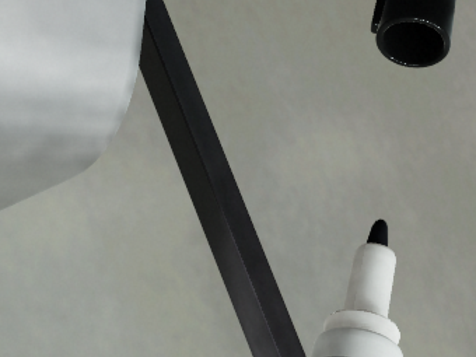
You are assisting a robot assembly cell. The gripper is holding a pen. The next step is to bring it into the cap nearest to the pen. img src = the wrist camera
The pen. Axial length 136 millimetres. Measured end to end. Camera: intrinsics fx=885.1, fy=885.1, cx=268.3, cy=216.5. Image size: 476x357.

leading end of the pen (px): (381, 220)
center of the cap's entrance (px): (412, 44)
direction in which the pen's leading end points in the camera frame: [0.21, -0.80, 0.57]
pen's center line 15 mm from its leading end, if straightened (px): (367, 294)
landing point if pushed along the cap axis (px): (409, 72)
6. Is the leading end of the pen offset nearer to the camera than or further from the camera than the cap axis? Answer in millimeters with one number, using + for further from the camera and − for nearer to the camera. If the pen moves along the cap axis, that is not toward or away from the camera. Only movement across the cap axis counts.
8.4
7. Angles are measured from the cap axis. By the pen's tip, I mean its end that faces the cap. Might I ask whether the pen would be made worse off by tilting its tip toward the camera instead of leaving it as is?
No
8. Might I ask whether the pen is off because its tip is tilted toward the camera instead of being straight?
No
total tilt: 6.5°
